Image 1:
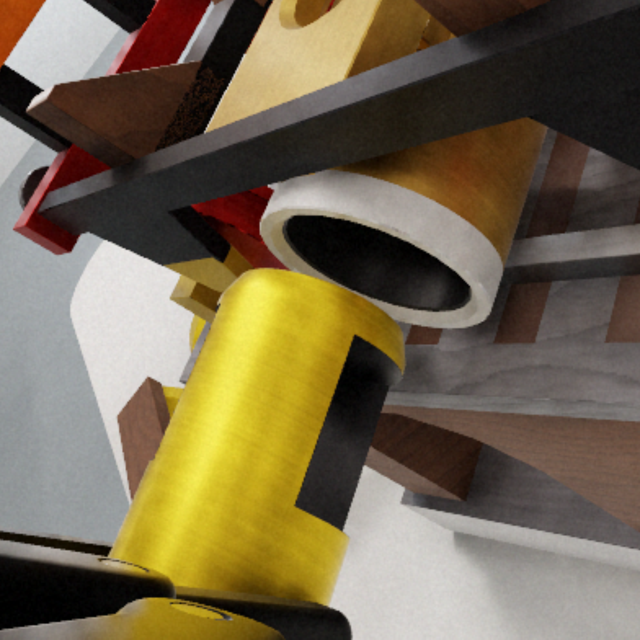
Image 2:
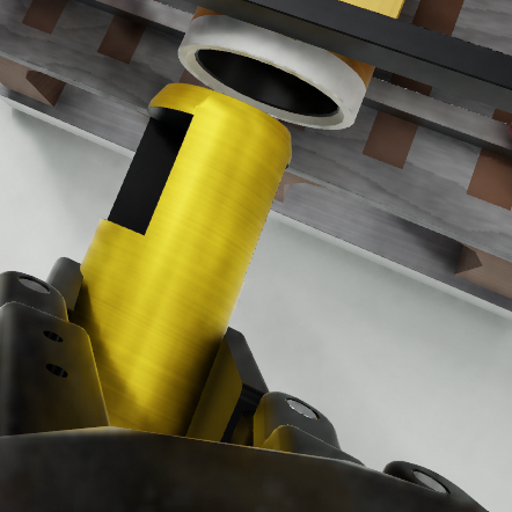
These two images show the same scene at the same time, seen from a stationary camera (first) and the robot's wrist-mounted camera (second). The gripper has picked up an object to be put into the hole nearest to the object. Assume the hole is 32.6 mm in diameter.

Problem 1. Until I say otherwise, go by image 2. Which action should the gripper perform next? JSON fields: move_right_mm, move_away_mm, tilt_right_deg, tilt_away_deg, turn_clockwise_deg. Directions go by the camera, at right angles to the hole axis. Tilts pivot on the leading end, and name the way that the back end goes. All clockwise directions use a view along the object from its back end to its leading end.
{"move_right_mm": 5.1, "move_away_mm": 3.0, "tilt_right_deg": -1, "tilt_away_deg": 0, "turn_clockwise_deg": 0}
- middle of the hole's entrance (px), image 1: [371, 270]
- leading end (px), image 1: [321, 308]
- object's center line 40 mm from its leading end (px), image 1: [226, 560]
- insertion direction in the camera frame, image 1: [0.34, -0.82, 0.46]
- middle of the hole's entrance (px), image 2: [262, 87]
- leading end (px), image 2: [227, 111]
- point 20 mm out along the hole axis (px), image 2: [228, 170]
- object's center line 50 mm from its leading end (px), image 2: [136, 335]
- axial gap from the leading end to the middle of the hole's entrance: 9 mm
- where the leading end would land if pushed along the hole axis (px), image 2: [242, 75]
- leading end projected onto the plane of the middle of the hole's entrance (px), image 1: [339, 261]
